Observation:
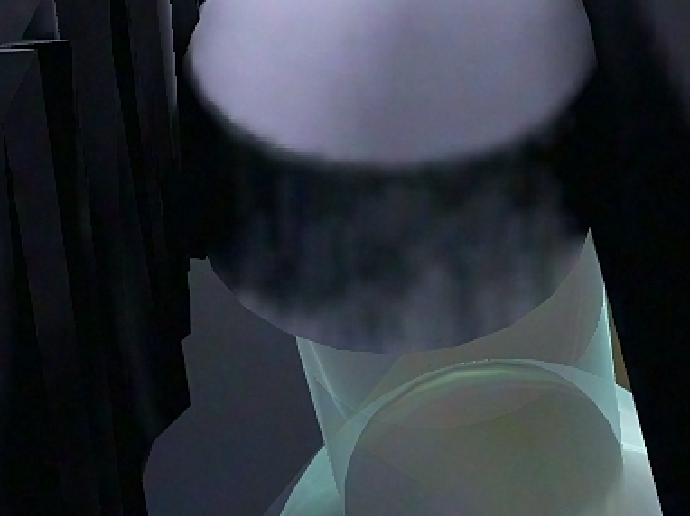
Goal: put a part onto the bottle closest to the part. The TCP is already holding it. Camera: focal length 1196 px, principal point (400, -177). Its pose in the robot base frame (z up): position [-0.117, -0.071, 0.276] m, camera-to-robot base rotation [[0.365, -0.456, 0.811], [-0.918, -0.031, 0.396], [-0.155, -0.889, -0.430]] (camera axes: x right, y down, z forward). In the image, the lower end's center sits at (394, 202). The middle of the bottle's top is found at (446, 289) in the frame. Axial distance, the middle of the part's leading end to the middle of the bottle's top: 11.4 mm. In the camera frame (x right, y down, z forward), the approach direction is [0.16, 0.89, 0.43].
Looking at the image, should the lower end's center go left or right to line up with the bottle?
right
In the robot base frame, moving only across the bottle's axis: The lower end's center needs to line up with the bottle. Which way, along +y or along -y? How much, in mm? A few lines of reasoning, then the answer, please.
Move right ≈ 2.3 mm, along [0.49, -0.87, 0.00]
Move to the far side ≈ 2.8 mm, along [0.87, 0.49, 0.00]
y: 2.3 × -0.87 + 2.8 × 0.49 = -0.6 mm
So: -y, 0.6 mm
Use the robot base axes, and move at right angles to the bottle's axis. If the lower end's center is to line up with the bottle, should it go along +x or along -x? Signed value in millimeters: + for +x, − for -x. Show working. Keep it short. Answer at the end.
Move right ≈ 2.3 mm, along [0.49, -0.87, 0.00]
Move to the far side ≈ 2.8 mm, along [0.87, 0.49, 0.00]
x: 2.3 × 0.49 + 2.8 × 0.87 = 3.6 mm
So: +3.6
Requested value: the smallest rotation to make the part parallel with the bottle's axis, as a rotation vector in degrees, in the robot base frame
[-8, -3, 0]
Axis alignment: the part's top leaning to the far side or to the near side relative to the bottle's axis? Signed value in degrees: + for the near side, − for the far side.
+2
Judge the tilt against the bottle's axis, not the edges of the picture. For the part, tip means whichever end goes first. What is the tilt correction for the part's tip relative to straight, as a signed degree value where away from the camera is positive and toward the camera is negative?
-2°
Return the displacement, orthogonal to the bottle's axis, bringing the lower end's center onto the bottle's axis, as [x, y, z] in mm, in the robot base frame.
[3.5, -0.6, 0.0]
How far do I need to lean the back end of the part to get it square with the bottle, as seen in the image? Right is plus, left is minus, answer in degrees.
-8°
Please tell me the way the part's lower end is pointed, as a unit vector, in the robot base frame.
[-0.04, 0.13, -0.99]
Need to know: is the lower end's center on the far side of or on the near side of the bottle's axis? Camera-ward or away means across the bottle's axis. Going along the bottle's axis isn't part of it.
near side
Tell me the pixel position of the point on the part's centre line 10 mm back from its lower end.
(391, 77)
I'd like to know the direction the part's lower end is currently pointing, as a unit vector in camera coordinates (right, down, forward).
[0.01, 0.90, 0.44]
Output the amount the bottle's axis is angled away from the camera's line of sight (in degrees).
43 degrees
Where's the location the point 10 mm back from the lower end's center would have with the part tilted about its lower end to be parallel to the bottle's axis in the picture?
(368, 78)
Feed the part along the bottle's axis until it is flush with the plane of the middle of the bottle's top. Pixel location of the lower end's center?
(420, 327)
